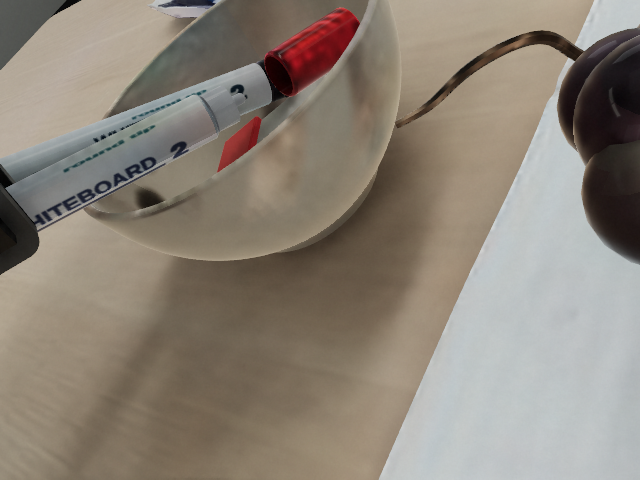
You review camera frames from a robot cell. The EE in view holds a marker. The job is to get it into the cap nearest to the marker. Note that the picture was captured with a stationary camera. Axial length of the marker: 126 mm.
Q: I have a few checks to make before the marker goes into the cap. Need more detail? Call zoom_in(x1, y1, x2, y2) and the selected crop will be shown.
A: zoom_in(130, 10, 340, 220)
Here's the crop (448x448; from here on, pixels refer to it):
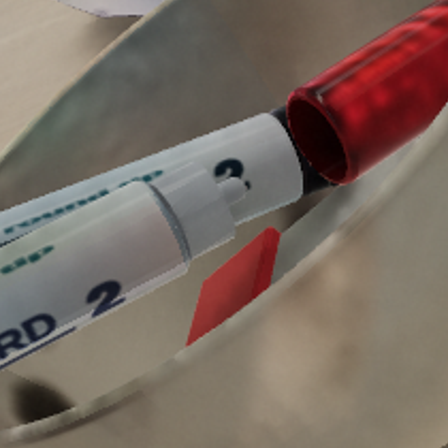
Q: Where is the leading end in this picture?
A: (244, 184)
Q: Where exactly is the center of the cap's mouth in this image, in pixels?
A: (317, 140)
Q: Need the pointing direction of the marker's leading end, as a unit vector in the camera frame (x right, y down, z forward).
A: [0.81, -0.51, 0.27]
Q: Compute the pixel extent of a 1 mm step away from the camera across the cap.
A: 3.1
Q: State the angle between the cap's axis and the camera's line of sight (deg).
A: 64°
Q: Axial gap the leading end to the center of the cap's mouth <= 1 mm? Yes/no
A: No
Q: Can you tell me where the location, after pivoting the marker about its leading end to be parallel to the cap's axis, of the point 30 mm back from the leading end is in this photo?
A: (65, 302)
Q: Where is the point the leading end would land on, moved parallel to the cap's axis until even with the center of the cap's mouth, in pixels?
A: (315, 137)
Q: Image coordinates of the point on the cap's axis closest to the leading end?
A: (246, 187)
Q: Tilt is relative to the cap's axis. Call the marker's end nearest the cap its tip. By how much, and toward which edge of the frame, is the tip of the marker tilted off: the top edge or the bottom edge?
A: 6° toward the bottom edge
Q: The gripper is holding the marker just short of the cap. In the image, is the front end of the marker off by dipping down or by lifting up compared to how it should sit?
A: down
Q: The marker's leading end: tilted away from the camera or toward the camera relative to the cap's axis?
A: Toward
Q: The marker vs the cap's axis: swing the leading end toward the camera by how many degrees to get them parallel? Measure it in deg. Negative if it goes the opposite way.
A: -5
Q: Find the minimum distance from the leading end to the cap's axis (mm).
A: 0.6 mm
